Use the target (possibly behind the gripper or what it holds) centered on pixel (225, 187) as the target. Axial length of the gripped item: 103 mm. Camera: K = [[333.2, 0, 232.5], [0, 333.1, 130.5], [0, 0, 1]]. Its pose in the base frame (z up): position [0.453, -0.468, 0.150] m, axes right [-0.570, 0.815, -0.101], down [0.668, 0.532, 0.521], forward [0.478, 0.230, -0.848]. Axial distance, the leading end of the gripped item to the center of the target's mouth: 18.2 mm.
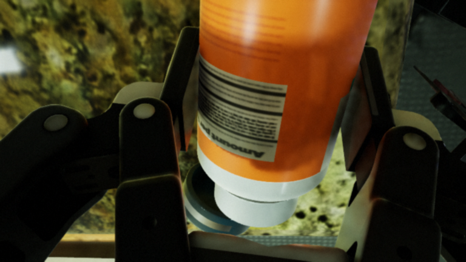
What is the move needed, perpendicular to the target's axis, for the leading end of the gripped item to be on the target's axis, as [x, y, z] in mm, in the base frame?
[2.3, -9.0, -19.4]

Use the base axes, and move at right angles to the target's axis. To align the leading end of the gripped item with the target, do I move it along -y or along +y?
-y

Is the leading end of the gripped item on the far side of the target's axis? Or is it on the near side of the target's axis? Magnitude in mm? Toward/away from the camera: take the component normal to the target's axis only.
Near side, 16.7 mm

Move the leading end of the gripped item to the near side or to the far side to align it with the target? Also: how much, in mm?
Far side, 16.7 mm

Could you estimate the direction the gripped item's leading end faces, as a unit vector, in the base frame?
[0.86, 0.51, -0.01]

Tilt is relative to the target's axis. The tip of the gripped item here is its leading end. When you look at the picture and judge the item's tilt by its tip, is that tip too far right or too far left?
The tip is too far right.
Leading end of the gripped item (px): (255, 195)
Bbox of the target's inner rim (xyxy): [191, 162, 258, 215]
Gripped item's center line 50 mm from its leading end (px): (272, 86)
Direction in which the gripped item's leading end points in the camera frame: [-0.08, 0.84, 0.54]
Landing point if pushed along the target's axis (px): (240, 222)
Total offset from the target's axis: 21.5 mm
